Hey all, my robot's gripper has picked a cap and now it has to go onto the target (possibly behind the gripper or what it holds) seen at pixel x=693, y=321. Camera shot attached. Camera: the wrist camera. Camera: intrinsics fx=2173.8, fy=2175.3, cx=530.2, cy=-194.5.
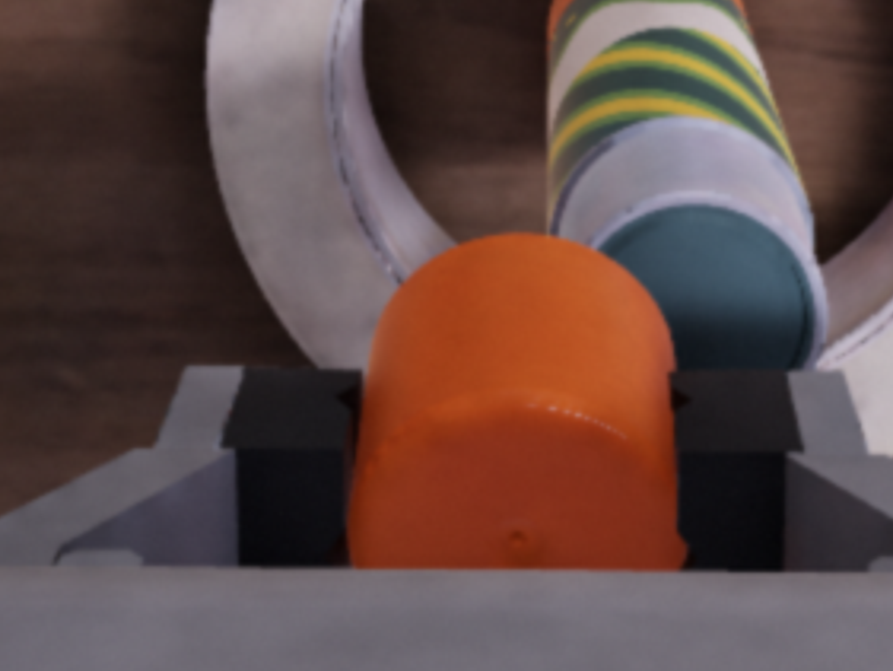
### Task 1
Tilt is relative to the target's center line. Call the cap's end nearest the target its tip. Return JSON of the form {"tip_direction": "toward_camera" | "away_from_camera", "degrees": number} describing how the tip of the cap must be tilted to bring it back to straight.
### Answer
{"tip_direction": "away_from_camera", "degrees": 8}
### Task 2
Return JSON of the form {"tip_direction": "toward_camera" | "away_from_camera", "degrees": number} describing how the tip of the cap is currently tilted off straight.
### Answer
{"tip_direction": "toward_camera", "degrees": 8}
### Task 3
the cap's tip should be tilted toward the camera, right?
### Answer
no
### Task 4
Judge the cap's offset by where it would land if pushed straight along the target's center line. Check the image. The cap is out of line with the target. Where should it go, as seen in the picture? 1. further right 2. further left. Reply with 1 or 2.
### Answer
1
